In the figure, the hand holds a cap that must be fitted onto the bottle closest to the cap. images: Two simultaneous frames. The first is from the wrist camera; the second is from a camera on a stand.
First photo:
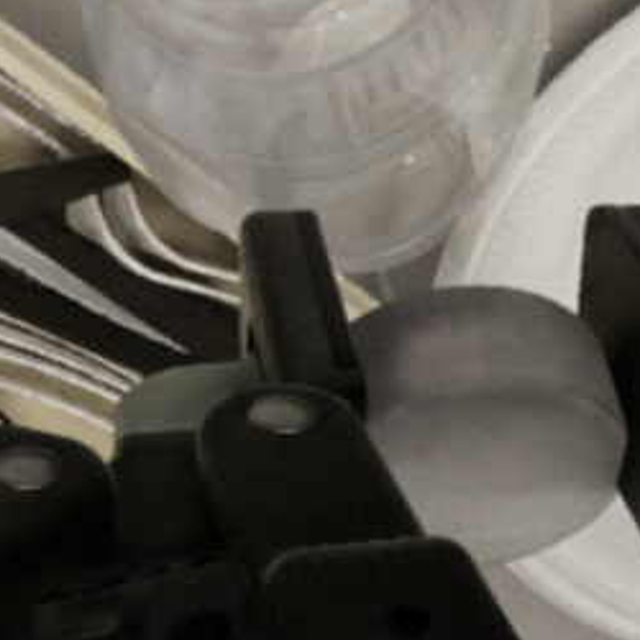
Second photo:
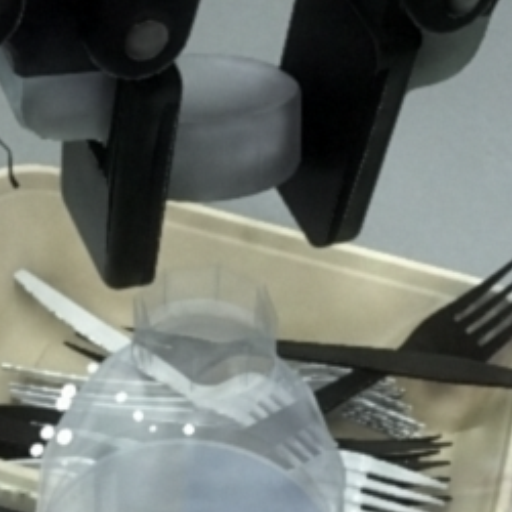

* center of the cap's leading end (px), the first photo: (448, 383)
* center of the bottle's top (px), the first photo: (376, 222)
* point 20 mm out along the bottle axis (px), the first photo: (409, 328)
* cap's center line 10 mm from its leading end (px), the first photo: (467, 468)
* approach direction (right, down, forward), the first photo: [-0.06, -0.51, 0.86]
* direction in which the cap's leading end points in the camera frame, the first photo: [-0.06, -0.70, 0.71]
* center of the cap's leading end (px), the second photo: (200, 164)
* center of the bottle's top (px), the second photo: (207, 308)
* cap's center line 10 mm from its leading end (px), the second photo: (197, 97)
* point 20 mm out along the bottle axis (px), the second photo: (215, 208)
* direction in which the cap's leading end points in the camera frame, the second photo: [0.00, 0.80, 0.60]
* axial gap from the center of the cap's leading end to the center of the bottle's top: 27.9 mm
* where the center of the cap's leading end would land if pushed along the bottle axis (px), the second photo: (192, 307)
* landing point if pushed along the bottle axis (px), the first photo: (397, 228)
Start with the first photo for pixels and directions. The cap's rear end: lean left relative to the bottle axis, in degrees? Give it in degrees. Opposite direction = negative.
4
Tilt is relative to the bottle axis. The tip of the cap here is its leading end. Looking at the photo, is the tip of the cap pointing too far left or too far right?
It's pointing too far right.
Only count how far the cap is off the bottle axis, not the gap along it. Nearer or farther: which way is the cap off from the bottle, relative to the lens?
Farther
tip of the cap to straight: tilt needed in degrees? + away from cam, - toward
+13°
